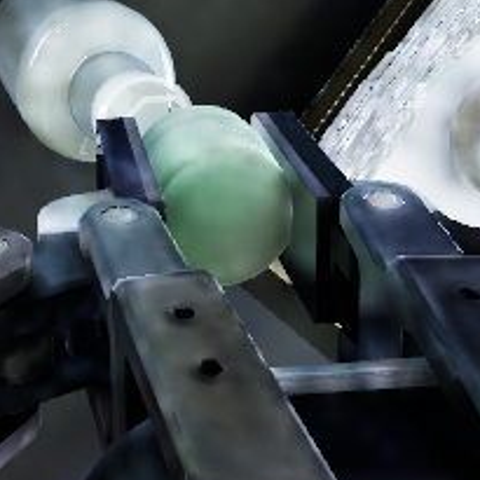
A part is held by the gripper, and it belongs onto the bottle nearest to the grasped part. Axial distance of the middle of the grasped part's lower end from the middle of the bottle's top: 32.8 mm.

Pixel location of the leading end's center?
(197,167)
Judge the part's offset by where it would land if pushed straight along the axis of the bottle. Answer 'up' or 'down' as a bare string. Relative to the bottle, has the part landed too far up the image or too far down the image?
up
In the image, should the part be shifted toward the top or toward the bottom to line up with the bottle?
Toward the bottom
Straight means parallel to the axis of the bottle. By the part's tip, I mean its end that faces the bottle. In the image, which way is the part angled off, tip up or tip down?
Tip up
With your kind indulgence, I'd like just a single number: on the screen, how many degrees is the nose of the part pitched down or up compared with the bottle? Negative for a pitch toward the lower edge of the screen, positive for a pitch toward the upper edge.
+8°
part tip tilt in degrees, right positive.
7
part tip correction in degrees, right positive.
-7
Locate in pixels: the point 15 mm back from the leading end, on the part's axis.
(216,205)
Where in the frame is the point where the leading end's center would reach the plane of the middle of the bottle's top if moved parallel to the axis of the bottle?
(148,125)
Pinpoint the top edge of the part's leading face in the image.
(199,104)
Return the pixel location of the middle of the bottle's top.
(160,138)
